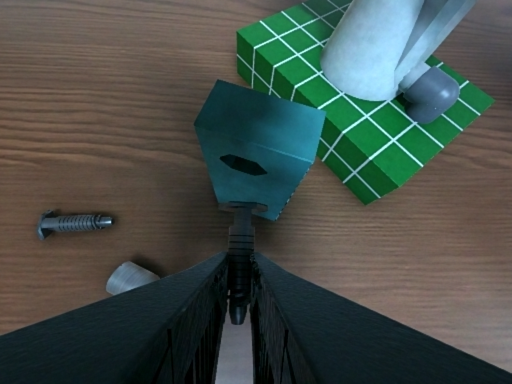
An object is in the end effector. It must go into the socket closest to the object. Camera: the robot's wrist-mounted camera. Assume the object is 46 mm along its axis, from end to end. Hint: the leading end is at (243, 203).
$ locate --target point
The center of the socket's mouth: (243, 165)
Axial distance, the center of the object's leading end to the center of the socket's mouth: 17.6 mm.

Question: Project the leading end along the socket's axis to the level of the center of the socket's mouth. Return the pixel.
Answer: (255, 170)
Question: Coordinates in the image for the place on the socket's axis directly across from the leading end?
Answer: (229, 199)
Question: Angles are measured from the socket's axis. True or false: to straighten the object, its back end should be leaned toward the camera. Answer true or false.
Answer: true
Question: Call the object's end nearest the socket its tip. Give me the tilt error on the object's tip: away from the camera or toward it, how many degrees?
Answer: Toward the camera, 4°
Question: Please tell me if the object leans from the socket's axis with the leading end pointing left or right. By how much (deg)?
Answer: 17° left
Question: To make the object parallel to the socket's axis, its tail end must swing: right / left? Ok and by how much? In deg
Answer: 17° left
